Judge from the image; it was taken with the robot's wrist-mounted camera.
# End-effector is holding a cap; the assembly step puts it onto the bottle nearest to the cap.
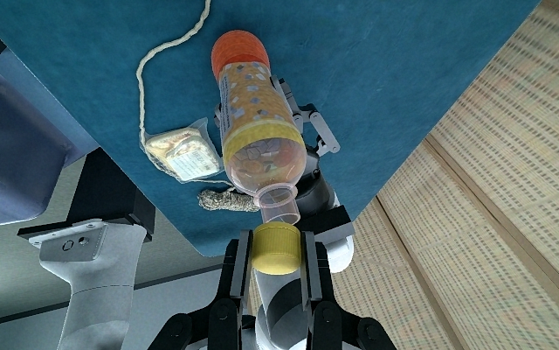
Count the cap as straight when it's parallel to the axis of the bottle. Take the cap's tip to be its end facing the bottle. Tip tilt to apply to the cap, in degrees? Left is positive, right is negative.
+14°
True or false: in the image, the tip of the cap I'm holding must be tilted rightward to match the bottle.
False
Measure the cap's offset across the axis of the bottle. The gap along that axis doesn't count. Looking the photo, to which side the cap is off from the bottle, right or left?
Left
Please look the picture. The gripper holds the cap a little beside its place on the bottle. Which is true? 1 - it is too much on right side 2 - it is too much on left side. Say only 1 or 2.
2
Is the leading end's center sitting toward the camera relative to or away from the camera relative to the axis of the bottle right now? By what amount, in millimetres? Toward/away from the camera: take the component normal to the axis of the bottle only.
Away, 2 mm
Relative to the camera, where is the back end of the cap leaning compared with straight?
Toward the camera
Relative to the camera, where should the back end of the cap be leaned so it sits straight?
Away from the camera
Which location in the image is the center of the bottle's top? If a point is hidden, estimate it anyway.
(282,222)
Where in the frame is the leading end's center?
(276,234)
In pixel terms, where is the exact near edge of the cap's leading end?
(274,221)
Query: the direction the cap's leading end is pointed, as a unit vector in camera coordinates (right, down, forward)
[0.02, -0.69, 0.72]
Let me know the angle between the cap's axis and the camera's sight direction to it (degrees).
59°
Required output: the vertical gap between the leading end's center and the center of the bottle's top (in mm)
7 mm
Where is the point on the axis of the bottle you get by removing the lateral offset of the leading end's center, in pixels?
(285,231)
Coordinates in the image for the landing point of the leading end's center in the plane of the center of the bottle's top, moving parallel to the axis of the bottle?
(274,225)
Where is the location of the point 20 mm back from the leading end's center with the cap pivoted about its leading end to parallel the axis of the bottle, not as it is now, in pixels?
(284,266)
